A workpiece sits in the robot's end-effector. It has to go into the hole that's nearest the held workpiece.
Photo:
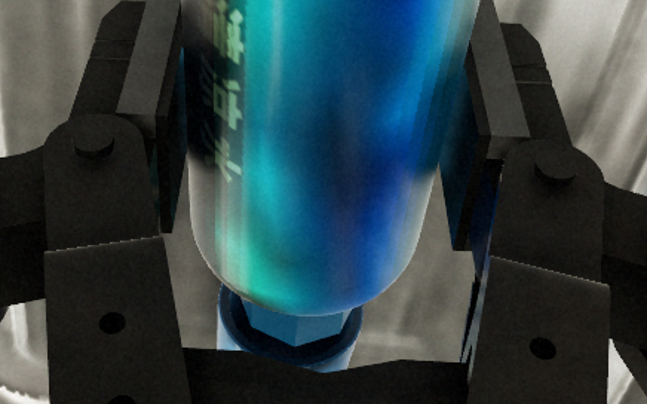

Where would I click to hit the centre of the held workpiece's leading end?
(297,291)
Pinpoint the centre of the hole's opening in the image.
(291,303)
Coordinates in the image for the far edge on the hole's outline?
(300,255)
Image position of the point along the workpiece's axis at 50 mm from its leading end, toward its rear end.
(315,120)
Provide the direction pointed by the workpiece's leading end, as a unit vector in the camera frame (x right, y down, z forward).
[-0.05, 0.70, 0.72]
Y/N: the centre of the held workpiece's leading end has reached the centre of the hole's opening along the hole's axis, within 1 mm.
No
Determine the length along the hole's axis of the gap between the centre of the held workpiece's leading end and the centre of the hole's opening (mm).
6.3 mm
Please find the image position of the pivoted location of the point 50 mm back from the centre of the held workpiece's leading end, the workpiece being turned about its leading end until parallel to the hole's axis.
(333,96)
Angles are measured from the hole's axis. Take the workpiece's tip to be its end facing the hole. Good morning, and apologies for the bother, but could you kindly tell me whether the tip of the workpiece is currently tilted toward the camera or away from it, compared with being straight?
Away
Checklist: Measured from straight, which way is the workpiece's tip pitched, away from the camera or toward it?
The tip is pitched 7° away from the camera.
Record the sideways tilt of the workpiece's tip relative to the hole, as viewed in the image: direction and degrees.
Right, 2°
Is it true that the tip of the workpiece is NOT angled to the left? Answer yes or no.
yes
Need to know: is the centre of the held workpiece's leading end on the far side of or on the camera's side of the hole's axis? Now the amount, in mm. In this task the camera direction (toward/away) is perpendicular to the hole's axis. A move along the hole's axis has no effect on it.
Camera's side, 1.6 mm
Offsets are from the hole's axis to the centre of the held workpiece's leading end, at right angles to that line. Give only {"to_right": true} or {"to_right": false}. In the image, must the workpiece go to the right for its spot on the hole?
{"to_right": false}
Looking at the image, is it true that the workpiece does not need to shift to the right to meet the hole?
Yes
